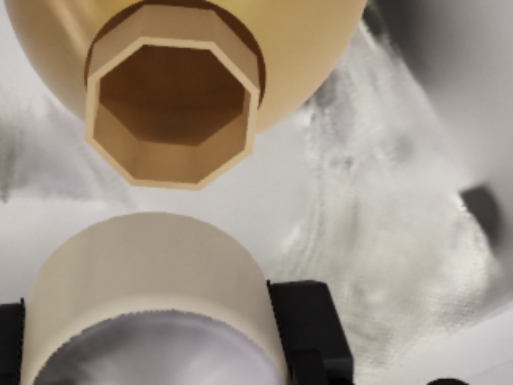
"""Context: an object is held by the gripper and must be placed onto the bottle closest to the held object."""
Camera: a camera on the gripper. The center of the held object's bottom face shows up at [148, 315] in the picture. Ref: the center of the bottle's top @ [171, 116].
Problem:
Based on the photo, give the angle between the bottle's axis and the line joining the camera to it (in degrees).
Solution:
30°
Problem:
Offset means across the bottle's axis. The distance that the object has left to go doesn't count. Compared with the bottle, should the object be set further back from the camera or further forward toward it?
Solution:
Further forward
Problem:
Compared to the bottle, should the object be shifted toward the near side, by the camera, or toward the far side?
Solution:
Toward the near side, 14.9 mm.
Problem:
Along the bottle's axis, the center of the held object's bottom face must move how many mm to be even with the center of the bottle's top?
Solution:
34.2 mm
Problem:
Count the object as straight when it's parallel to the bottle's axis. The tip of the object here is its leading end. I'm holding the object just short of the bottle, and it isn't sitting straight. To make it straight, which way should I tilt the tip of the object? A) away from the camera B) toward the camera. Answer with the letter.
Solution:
B
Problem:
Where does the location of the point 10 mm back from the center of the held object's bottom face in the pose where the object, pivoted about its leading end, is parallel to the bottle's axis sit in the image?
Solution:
[145, 361]
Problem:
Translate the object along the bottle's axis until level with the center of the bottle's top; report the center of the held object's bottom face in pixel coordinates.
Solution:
[157, 189]
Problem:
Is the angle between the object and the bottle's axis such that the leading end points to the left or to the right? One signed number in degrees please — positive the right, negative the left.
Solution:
-5
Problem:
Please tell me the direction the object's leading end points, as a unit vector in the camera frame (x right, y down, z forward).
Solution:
[-0.05, -0.34, 0.94]
